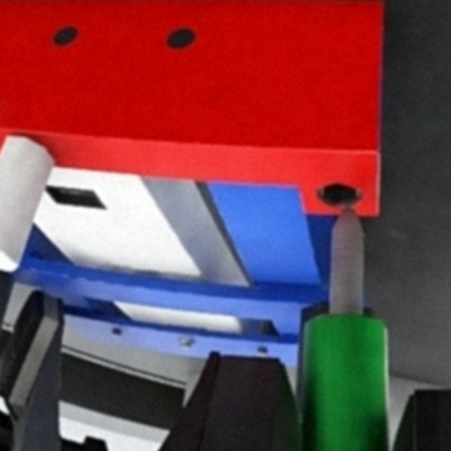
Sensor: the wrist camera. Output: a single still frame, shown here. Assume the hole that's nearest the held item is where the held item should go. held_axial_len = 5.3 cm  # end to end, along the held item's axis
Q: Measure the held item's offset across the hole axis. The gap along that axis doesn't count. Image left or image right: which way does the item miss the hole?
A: Image right
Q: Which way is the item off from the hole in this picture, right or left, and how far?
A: Right, 2.1 mm
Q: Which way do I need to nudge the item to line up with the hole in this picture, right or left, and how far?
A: Left, 2.1 mm
